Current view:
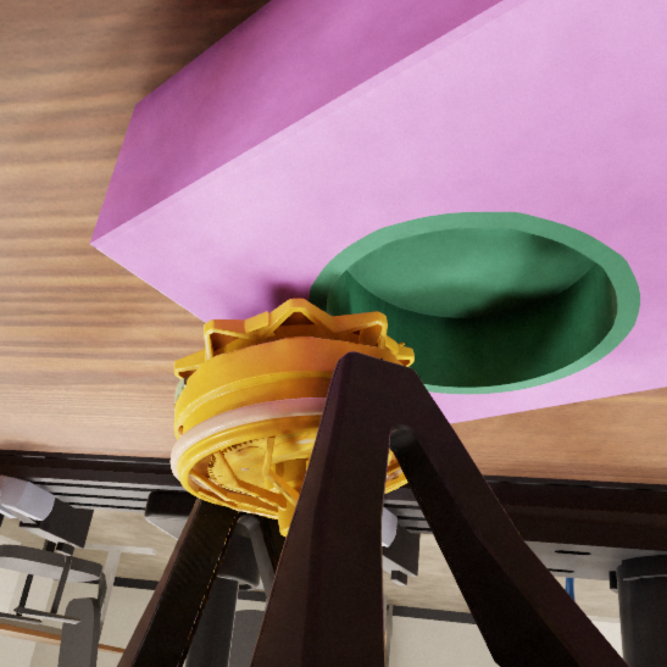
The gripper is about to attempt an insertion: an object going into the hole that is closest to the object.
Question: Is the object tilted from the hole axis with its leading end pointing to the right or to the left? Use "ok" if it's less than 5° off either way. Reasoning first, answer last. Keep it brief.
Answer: Leading end at (294, 366)
20 mm back along its center line: (300, 453)
If it were straight, that would be at (280, 453)
The difference has a component of 19.7 px to the right
At about 4.95 px/mm, that's 19.7 / 4.95 = 4.0 mm
Its rear end leans asin(4.0 / 20) = 12° that way, so its leading end points to the left
Answer: left

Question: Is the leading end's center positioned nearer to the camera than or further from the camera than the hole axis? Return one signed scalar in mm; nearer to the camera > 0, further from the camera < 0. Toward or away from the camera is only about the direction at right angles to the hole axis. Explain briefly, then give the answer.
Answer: Leading end at (294, 366), hole at (463, 322)
Gap along the axis ≈ 7.8 mm
Pushed straight in, it lands at (299, 335)
Its miss has a component of 25.6 px further from the camera
Scale that way ≈ 2.6 px/mm
Offset = 25.6 / 2.6 = 9.8 mm
Answer: -9.8

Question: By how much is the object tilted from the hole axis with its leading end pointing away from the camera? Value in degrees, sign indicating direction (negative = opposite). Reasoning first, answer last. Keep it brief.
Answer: Leading end at (294, 366)
20 mm back along its center line: (300, 453)
If it were straight, that would be at (280, 453)
The difference has a component of 0.0 px nearer to the camera
At about 1.83 px/mm, that's 0.0 / 1.83 = 0.0 mm
Its rear end leans asin(0.0 / 20) = 0° that way
Answer: 0
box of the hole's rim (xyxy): [326, 228, 617, 387]
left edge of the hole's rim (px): (325, 311)
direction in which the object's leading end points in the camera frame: [-0.07, -0.91, 0.41]
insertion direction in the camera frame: [0.13, -0.91, 0.40]
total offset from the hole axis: 35.0 mm
